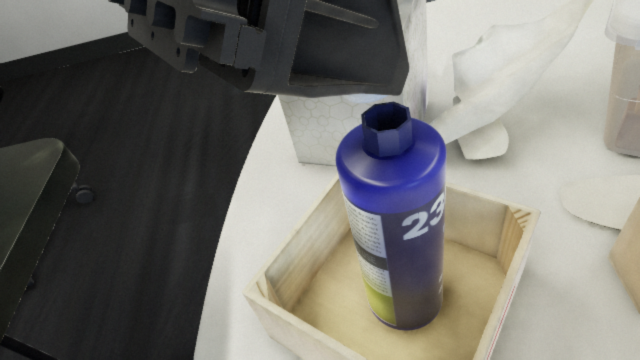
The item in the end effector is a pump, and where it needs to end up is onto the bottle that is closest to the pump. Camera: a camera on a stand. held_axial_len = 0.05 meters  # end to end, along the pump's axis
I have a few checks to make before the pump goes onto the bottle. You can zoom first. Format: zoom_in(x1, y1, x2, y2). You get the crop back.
zoom_in(320, 30, 440, 150)
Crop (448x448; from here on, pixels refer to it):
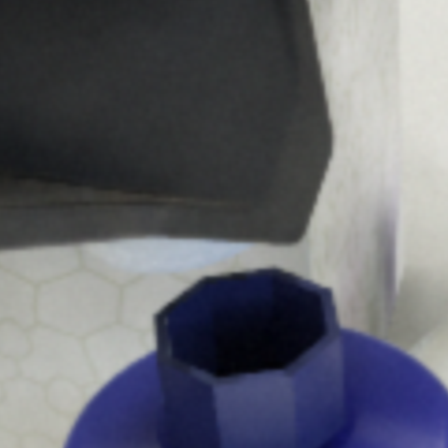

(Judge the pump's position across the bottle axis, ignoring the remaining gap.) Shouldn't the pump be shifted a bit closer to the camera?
Yes

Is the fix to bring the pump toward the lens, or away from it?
Toward the lens, 13.7 mm.

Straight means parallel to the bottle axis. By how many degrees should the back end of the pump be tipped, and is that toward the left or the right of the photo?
9°, toward the right.

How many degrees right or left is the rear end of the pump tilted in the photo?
9° left.

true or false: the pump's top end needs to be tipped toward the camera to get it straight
false
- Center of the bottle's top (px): x=244, y=324
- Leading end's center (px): x=192, y=194
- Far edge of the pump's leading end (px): x=185, y=126
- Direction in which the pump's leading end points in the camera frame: [0.34, 0.62, 0.70]
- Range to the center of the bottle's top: 17.8 cm
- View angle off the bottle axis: 53°
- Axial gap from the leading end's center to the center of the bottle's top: 0.93 cm
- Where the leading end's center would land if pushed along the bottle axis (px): x=200, y=260
